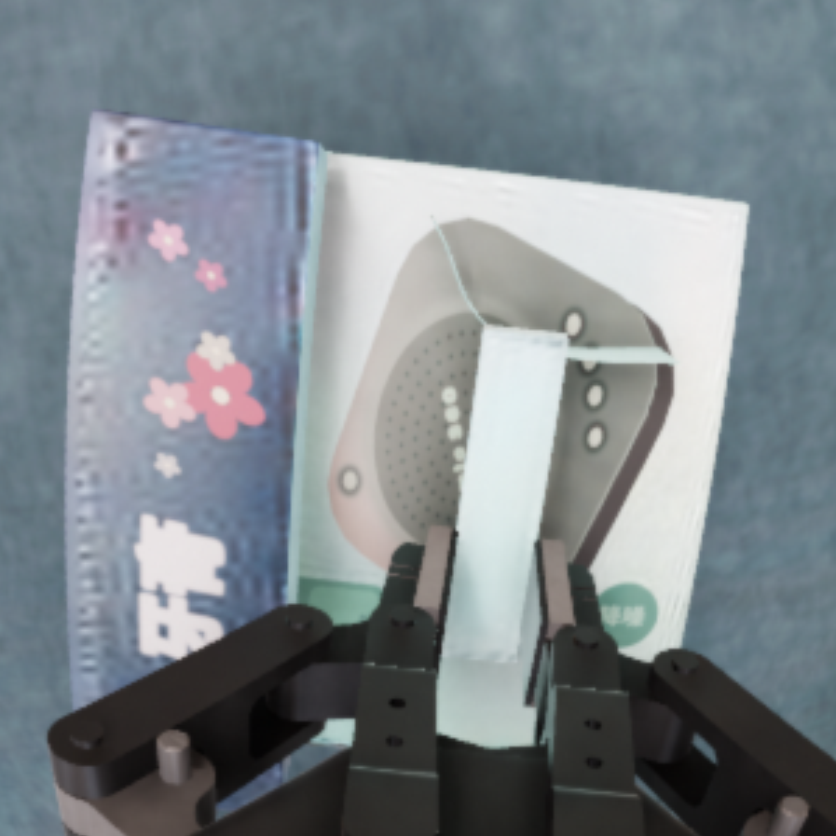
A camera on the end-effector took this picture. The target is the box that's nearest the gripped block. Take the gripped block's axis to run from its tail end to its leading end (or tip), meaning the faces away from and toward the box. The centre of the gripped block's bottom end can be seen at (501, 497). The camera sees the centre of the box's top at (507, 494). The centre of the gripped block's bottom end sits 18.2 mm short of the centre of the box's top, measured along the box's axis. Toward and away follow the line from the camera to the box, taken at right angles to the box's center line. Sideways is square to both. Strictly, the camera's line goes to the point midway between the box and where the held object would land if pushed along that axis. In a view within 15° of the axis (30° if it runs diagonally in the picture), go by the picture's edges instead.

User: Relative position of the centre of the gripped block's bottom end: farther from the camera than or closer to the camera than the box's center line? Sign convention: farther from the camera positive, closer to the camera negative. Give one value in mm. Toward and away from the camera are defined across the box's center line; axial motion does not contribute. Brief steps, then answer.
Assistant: Leading end at (501, 497), box at (507, 494)
Gap along the axis ≈ 18.2 mm
Pushed straight on, it lands at (491, 475)
Its miss has a component of 23.8 px closer to the camera
Scale that way ≈ 3.74 px/mm
Offset = 23.8 / 3.74 = 6.4 mm
Answer: -6.4
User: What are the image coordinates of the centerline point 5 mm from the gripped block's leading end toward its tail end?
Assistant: (501, 504)
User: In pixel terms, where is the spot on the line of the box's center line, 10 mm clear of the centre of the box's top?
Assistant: (513, 506)
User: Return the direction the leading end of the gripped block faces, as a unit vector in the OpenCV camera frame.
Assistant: [0.00, -0.02, 1.00]
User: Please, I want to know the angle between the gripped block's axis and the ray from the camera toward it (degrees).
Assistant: 19
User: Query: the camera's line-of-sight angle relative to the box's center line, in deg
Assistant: 20
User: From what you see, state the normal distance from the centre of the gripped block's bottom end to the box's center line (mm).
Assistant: 6.6
